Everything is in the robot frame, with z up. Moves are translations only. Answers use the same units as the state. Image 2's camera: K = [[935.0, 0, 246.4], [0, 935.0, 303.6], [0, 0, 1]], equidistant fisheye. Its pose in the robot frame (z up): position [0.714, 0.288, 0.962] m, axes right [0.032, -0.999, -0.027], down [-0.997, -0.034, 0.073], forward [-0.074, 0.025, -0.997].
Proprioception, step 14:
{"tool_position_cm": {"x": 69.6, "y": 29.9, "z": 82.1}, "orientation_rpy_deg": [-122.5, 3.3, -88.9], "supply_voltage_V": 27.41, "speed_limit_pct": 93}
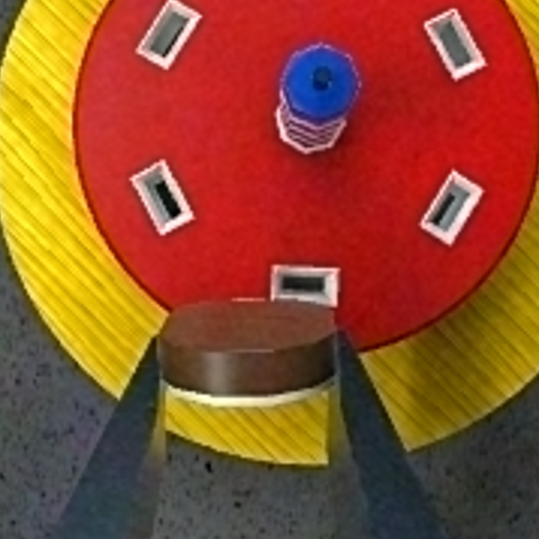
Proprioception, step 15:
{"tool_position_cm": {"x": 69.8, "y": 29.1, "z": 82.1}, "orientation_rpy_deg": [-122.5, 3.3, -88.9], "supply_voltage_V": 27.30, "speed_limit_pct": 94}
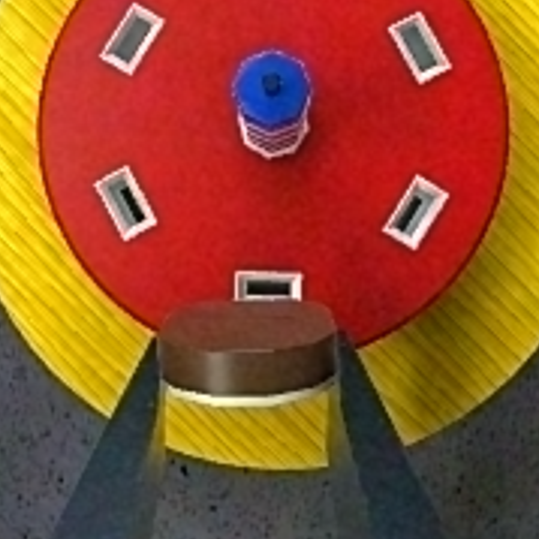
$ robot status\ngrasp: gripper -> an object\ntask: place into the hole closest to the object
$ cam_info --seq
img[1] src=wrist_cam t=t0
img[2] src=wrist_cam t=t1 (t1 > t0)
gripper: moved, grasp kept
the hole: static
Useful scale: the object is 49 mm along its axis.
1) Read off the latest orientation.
[-122.5, 3.3, -88.9]
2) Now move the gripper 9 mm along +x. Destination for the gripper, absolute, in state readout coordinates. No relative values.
{"x": 70.7, "y": 29.1, "z": 82.1}
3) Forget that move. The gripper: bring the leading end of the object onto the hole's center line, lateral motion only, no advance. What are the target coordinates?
{"x": 69.9, "y": 28.9, "z": 82.1}
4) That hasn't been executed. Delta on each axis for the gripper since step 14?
{"x": 0.2, "y": -0.8, "z": 0.0}
